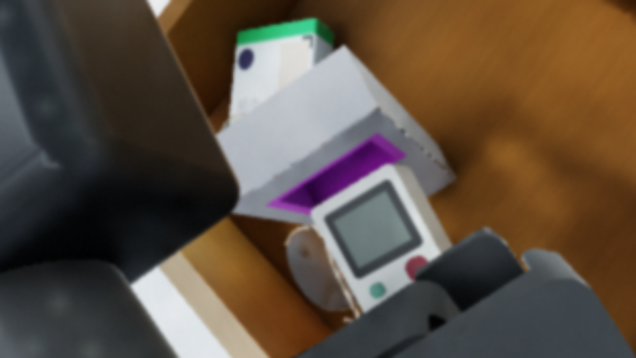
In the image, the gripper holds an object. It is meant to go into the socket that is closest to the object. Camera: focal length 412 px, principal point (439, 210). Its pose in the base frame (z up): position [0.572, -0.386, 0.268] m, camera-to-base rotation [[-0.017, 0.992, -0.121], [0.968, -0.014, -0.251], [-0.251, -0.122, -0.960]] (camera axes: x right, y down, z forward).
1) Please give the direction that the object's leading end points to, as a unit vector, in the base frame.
[-0.86, -0.46, 0.20]
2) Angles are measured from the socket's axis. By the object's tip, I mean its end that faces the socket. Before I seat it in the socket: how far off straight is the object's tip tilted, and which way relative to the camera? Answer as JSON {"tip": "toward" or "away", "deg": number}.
{"tip": "toward", "deg": 11}
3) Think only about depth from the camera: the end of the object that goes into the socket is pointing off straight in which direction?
Toward the camera
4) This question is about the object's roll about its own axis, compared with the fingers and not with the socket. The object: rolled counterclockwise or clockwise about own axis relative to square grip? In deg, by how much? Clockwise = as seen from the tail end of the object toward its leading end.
6° counterclockwise
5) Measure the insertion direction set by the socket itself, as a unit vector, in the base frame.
[-0.87, -0.50, 0.00]
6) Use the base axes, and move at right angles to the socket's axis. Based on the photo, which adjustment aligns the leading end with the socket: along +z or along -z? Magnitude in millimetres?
4 mm +z
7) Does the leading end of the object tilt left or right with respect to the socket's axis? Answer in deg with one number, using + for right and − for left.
-2
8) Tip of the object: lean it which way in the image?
Right
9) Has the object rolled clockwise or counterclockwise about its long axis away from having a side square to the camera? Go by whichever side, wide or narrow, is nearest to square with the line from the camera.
Counterclockwise
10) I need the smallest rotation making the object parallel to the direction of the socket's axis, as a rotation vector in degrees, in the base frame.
[6, -10, 2]
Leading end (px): (360, 186)
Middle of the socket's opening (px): (340, 178)
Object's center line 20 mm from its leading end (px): (382, 228)
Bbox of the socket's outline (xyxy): [277, 140, 397, 209]
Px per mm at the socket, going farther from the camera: 1.0
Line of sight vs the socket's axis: 67°
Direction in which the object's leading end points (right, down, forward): [-0.48, -0.88, 0.03]
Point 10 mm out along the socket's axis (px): (350, 199)
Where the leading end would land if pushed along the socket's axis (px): (354, 174)
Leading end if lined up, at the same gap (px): (346, 190)
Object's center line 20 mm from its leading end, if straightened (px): (380, 227)
